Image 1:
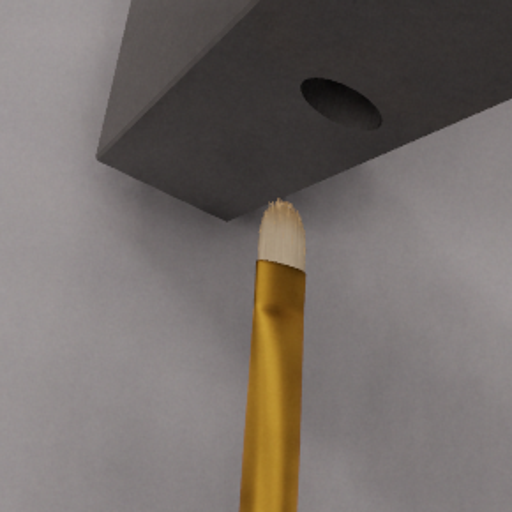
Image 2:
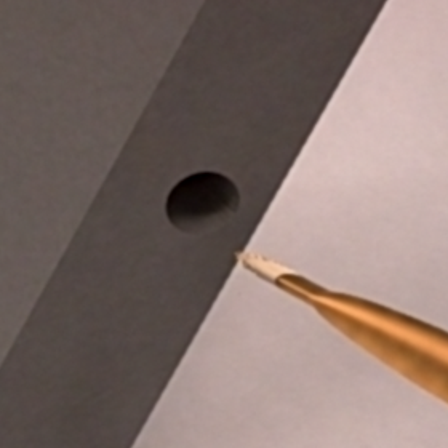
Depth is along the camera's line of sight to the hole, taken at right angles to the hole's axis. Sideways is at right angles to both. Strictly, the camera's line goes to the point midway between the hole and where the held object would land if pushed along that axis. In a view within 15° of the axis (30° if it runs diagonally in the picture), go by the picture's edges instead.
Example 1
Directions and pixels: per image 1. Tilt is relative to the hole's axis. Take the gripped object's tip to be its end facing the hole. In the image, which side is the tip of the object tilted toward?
Left
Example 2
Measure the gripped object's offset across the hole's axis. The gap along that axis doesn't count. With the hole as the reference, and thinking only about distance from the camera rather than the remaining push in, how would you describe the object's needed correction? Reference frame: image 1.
Further from the camera
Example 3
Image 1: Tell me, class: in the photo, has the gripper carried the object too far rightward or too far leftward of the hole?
It has carried it too far leftward.
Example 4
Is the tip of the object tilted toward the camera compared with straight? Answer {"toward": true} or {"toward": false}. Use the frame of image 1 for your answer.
{"toward": false}
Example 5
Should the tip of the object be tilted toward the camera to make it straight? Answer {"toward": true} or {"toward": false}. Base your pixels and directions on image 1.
{"toward": true}
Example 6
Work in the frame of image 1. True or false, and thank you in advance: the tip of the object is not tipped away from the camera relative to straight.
False
